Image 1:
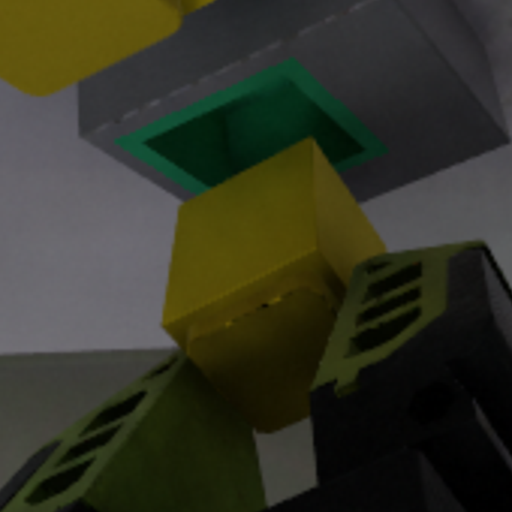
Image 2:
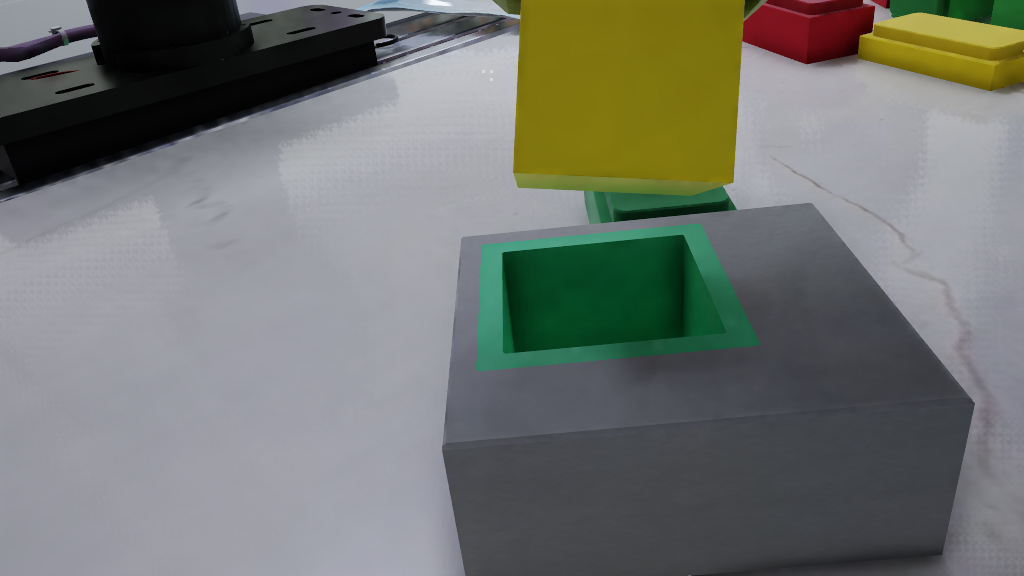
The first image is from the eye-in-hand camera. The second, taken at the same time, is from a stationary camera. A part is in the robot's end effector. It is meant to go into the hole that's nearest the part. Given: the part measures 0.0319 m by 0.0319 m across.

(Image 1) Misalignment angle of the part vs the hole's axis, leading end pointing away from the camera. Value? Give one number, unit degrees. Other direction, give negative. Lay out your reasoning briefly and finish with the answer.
If it were straight, the part would be seen about 61° from end-on
It's seen about 34° from end-on
Its rear end leans 61 - 34 = 27° towards the camera, so its leading end points away from the camera
Answer: 27
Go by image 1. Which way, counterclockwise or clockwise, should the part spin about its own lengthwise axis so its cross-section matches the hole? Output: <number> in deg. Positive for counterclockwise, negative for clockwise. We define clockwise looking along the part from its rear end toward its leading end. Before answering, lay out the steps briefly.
Across its leading end, its midline runs from (221,258) to (350,193)
Matched to the hole, that would run from (222,260) to (349,191)
So it's rolled about 2° clockwise
Answer: 2
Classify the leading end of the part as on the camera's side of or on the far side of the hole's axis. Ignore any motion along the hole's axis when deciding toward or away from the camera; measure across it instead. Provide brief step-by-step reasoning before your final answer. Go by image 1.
Image 1: leading end at (284,226), hole at (258,146)
Image 2: leading end at (612,185), hole at (602,288)
Let g be the gap along the axis, d the offset away from image 1's camera, and s the offset to the right in image 1
s ≈ 3.2 mm
In image 1 it looks 17.3 mm out along the axis: 0.84 g + 0.55 d = 17.3
In image 2 it looks 16.6 mm out along the axis: 0.87 g - 0.46 d - 0.2 s = 16.6
Solving: g = 20.2 mm, d = 0.7 mm
Answer: Far side
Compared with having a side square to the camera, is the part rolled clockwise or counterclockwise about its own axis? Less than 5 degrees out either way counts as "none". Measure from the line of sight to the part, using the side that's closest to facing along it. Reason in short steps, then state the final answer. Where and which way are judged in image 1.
Across its leading end, its midline runs from (221,258) to (350,193)
Square to the camera, that would run from (208,227) to (360,225)
So it's rolled about 31° counterclockwise
Answer: Counterclockwise
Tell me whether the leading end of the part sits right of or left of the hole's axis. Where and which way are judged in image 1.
Right
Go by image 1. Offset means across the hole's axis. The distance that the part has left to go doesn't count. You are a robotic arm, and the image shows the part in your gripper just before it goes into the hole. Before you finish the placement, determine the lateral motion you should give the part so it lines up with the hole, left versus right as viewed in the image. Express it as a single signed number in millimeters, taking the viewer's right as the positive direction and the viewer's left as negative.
-3.2 mm
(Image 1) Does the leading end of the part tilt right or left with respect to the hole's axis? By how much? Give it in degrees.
Right, 5 degrees
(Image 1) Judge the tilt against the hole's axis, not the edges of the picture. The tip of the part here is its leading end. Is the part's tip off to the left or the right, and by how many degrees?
The right, 5°
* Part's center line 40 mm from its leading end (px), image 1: (285,352)
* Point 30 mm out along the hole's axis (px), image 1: (275,268)
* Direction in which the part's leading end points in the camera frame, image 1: [-0.08, -0.56, 0.82]
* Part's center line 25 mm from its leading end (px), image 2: (621,30)
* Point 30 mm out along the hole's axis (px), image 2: (593,125)
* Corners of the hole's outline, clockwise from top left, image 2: (502,252), (683,234), (727,333), (502,353)
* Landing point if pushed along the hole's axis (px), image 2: (617,292)
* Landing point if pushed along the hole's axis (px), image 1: (273,146)
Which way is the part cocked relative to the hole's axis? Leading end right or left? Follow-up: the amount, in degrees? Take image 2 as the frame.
Left, 6 degrees
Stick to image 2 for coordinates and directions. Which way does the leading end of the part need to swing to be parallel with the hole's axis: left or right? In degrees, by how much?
Right, 6 degrees
